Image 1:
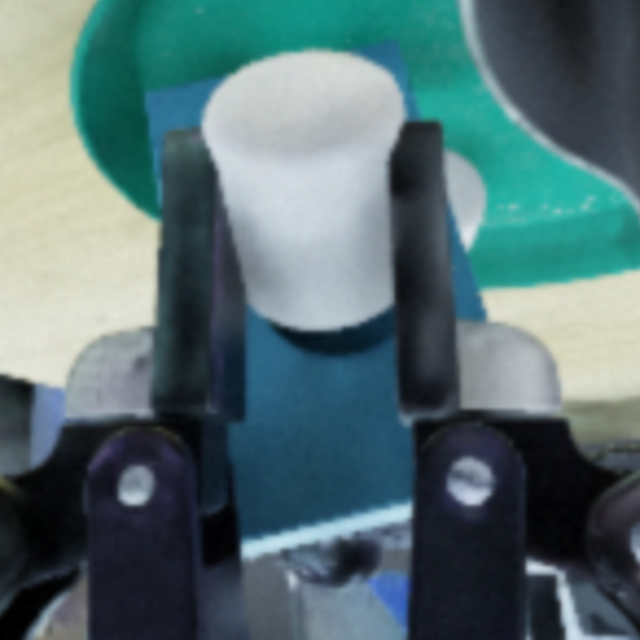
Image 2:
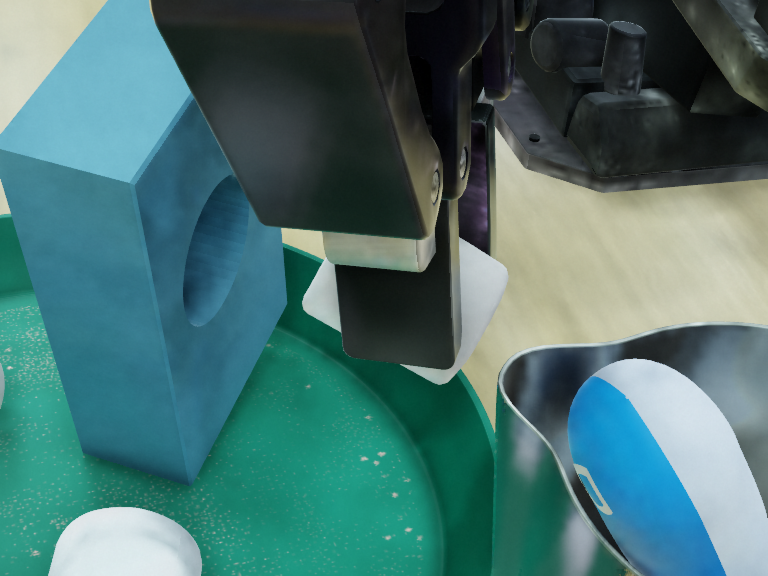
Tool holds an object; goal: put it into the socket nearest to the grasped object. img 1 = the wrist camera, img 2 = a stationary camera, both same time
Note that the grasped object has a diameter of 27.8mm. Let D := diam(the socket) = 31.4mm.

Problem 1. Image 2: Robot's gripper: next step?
Tilt the object's tail end 15.1° toward the top of the picture and 15.7° toward the viewer, pivoting on its leading end. Move the object 7 mm toward the bottom of the picture and 4 mm away from the viewer. Then push it straight in.
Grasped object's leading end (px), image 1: [325, 266]
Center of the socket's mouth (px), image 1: [336, 273]
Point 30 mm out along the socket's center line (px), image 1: [328, 203]
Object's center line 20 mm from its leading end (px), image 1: [311, 169]
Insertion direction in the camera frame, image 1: [0.06, 0.47, 0.88]
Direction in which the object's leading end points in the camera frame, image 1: [0.10, 0.76, 0.64]
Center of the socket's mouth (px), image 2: [217, 250]
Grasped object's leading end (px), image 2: [333, 245]
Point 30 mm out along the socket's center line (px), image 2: [357, 288]
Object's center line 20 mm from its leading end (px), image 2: [422, 296]
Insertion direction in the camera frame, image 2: [-0.94, -0.25, 0.21]
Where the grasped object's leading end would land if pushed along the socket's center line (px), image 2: [219, 215]
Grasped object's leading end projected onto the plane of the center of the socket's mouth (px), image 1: [332, 315]
